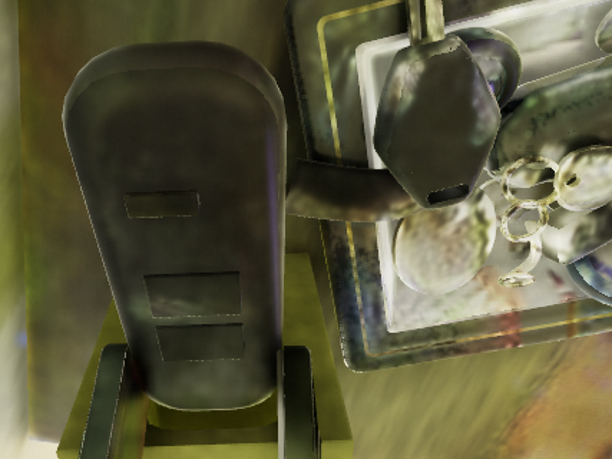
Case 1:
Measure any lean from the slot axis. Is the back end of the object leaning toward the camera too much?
Yes
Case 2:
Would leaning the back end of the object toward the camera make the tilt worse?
Yes
